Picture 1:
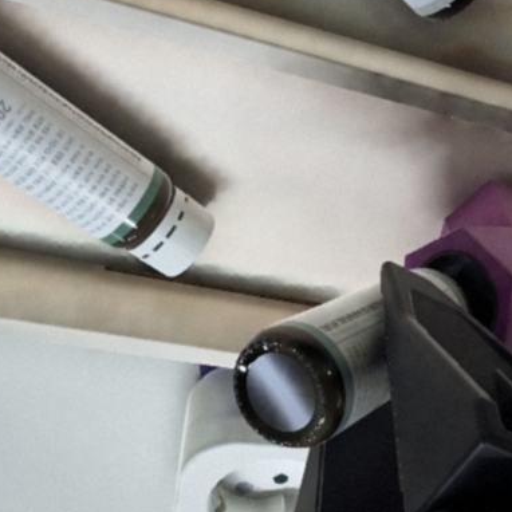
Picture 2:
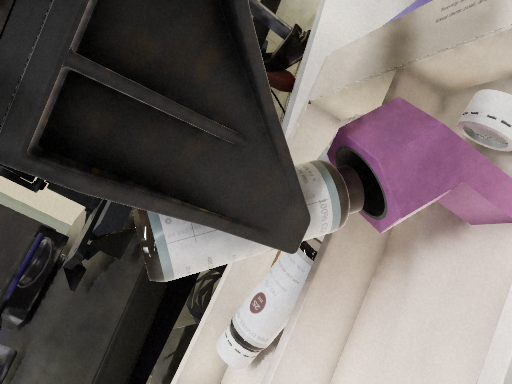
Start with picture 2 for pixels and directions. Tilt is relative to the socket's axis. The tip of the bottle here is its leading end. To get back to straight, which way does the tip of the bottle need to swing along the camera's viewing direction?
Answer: Toward the camera
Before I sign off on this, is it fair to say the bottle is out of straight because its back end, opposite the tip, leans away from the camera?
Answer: No
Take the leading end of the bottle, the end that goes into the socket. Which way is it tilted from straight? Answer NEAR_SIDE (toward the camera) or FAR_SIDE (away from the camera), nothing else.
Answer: FAR_SIDE
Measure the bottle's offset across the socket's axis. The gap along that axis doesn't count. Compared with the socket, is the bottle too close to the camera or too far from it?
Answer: Too close
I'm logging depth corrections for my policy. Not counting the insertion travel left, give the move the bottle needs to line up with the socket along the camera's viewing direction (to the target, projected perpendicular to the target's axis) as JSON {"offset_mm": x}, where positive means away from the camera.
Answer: {"offset_mm": 0.8}
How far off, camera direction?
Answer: 0.8 mm too close to the camera.
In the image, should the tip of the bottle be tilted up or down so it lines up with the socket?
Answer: up
